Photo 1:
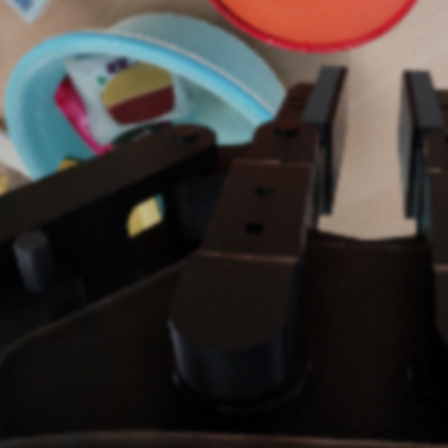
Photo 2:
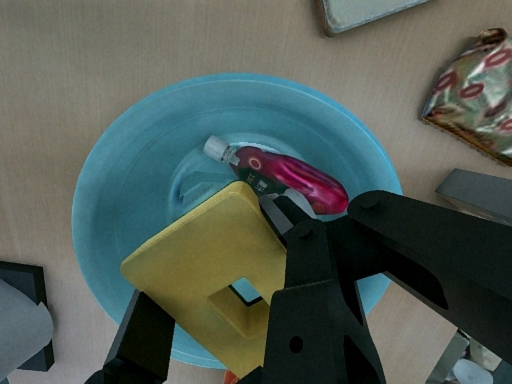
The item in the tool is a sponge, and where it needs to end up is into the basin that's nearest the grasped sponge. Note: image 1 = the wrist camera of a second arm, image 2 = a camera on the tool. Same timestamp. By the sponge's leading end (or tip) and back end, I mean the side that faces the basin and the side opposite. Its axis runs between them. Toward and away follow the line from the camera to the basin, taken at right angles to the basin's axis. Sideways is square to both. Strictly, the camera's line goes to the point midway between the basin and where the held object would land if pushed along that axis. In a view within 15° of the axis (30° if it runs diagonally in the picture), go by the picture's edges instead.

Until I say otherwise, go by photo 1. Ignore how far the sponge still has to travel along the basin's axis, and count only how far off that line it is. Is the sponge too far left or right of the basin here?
left
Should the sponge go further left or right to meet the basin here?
right
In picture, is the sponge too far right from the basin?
No
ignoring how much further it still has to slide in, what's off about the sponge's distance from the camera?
it's too far
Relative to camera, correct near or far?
Near
